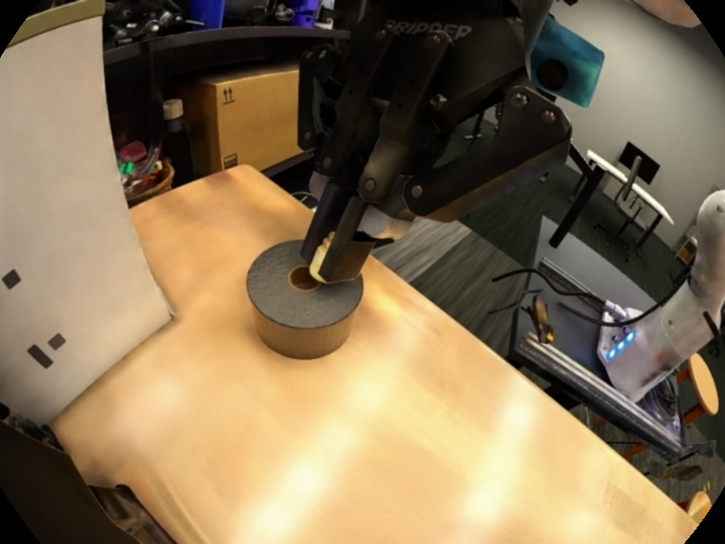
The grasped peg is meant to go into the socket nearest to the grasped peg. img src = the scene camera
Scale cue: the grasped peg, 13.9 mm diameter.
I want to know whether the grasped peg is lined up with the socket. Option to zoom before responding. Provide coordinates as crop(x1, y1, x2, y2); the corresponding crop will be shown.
crop(270, 220, 370, 320)
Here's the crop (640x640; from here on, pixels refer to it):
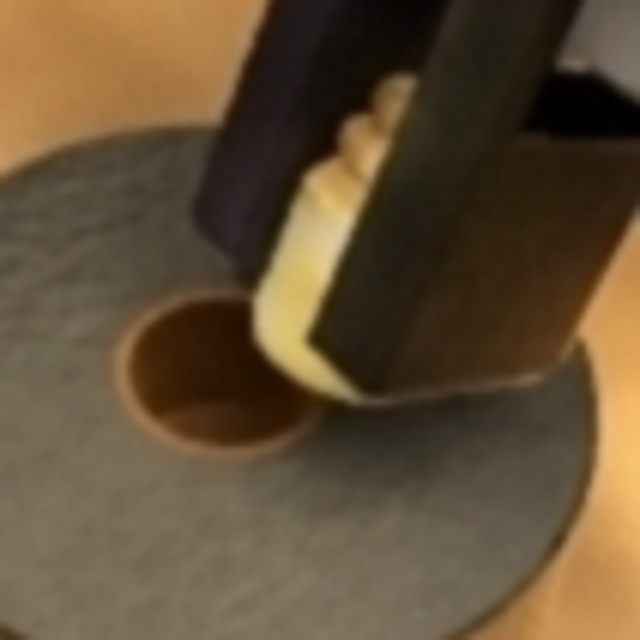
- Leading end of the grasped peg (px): [337, 354]
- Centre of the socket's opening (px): [226, 369]
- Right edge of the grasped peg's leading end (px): [426, 382]
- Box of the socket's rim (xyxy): [128, 298, 324, 446]
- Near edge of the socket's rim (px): [217, 446]
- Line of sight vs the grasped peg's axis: 62 deg
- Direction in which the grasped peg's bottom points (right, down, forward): [-0.39, 0.82, 0.41]
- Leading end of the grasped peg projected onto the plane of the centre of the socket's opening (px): [332, 398]
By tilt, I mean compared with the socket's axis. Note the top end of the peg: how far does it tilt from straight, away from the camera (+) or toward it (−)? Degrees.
18°
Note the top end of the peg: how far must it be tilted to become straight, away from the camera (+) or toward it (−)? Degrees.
-18°
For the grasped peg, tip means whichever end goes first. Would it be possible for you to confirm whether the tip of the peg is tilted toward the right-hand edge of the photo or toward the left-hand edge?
It is tilted toward the left-hand edge.
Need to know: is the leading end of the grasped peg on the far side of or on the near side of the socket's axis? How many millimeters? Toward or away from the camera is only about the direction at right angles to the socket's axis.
Near side, 1.8 mm
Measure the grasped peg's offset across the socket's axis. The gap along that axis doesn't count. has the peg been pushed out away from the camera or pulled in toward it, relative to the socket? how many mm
pulled in toward the camera, 1.8 mm
